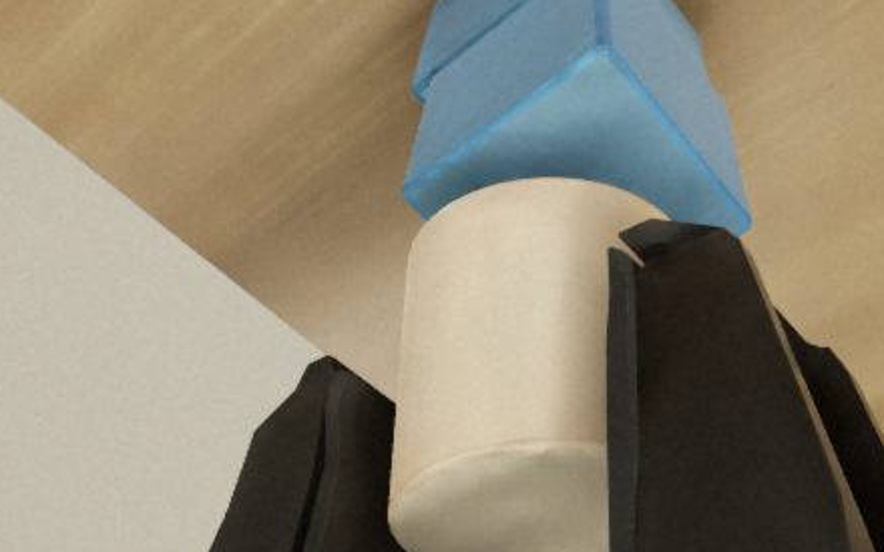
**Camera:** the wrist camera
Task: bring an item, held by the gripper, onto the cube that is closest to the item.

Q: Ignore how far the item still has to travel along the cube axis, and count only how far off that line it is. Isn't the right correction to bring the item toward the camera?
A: Yes
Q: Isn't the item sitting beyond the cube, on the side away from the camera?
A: Yes
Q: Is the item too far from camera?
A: Yes
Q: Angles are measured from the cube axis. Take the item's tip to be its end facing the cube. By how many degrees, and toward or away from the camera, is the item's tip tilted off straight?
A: 14.2 degrees, toward the camera.
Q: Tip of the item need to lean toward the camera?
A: No
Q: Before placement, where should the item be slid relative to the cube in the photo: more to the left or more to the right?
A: It should be slid more to the right.
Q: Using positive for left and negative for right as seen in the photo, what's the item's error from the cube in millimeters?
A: +3.0 mm
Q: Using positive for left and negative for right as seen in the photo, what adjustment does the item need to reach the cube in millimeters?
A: -3.0 mm
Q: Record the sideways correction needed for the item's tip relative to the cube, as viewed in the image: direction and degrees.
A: Right, 2.6°
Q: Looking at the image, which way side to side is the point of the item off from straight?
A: Left
